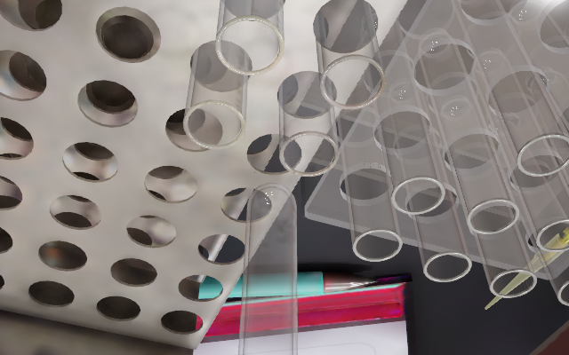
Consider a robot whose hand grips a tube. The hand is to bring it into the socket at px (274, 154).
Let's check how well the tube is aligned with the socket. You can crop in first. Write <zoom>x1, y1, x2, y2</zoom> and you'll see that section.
<zoom>160, 40, 410, 290</zoom>
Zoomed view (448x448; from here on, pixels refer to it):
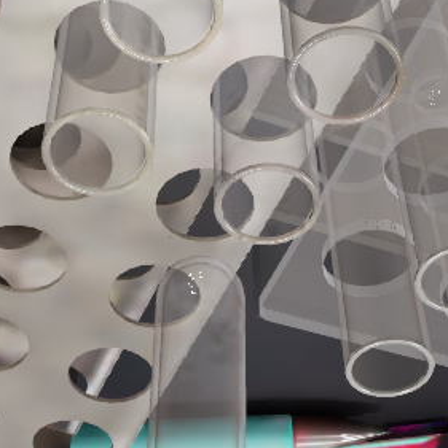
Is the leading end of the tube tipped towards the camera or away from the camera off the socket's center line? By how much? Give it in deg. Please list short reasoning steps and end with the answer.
If it were straight, the tube would be seen about 45° from end-on
It's seen about 48° from end-on
Its back end leans 48 - 45 = 3° away from the camera, so its leading end points towards the camera
Answer: 3° towards
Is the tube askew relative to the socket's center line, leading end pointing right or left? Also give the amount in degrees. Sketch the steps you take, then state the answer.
Leading end at [201, 266]
20 mm back along its center line: [198, 387]
If it were straight, that would be at [202, 382]
The difference has a component of 3.8 px left
At about 8.23 px/mm, that's 3.8 / 8.23 = 0.5 mm
Its back end leans asin(0.5 / 20) = 1° that way, so its leading end points right
Answer: 1° right
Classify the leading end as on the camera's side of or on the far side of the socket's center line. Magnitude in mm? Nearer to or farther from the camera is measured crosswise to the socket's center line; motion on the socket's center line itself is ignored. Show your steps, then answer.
Leading end at [201, 266], socket at [204, 205]
Gap along the axis ≈ 2.1 mm
Pushed straight in, it lands at [201, 255]
Its miss has a component of 49.8 px away from the camera
Scale that way ≈ 5.51 px/mm
Offset = 49.8 / 5.51 = 9.0 mm
Answer: 9.0 mm to the far side
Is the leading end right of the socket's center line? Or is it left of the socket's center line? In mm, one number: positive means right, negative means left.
-0.5
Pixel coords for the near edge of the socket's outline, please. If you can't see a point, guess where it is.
[204, 167]
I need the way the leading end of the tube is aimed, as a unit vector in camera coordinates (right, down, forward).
[0.01, -0.73, 0.68]
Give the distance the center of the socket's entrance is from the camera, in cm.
15.3 cm
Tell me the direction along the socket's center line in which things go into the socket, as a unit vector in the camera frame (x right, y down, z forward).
[-0.02, -0.69, 0.72]
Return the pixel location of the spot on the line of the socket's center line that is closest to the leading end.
[204, 216]
